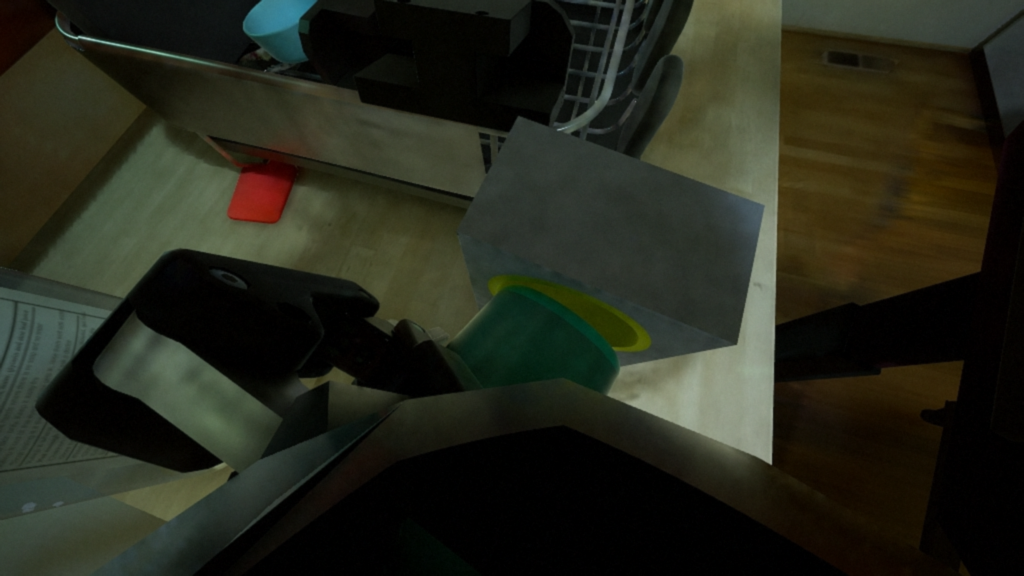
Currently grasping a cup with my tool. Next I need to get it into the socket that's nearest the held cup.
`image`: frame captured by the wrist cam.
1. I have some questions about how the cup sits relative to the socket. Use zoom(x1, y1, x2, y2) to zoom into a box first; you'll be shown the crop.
zoom(450, 220, 750, 520)
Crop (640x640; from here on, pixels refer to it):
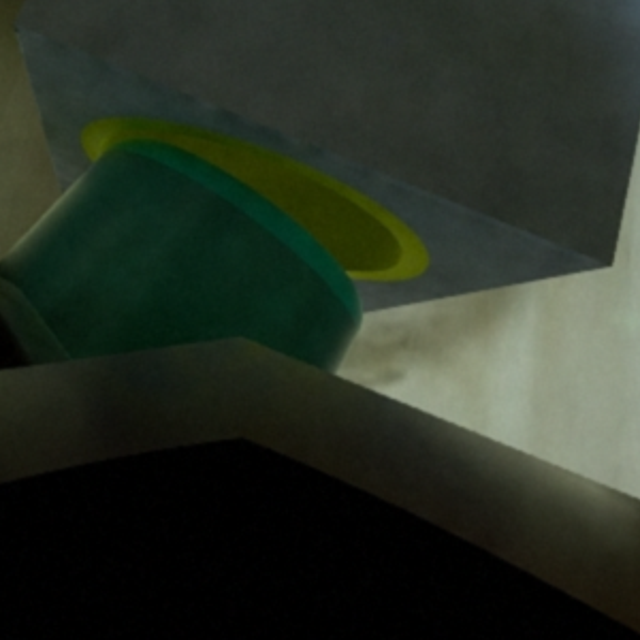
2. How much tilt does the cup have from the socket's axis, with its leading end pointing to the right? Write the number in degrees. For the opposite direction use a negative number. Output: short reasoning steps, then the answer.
Leading end at (232, 230)
20 mm back along its center line: (178, 304)
If it were straight, that would be at (199, 316)
The difference has a component of 23.5 px to the left
At about 4.83 px/mm, that's 23.5 / 4.83 = 4.9 mm
Its back end leans asin(4.9 / 20) = 14° that way, so its leading end points to the right
Answer: +14
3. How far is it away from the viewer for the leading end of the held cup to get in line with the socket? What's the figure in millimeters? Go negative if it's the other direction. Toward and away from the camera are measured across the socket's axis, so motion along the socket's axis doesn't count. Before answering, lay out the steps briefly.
Leading end at (232, 230), socket at (242, 207)
Gap along the axis ≈ 7.6 mm
Pushed straight in, it lands at (244, 198)
Its miss has a component of 8.7 px toward the viewer
Scale that way ≈ 1.22 px/mm
Offset = 8.7 / 1.22 = 7.1 mm
Answer: +7.1
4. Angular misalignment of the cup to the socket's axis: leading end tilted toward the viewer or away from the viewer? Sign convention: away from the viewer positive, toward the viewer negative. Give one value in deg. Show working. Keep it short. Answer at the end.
If it were straight, the cup would be seen about 76° from end-on
It's seen about 75° from end-on
Its back end leans 76 - 75 = 1° toward the viewer, so its leading end points away from the viewer
Answer: +1
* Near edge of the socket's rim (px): (261, 157)
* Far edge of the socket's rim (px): (229, 239)
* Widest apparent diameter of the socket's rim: 321 px
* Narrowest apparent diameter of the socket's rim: 87 px
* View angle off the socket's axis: 74 degrees
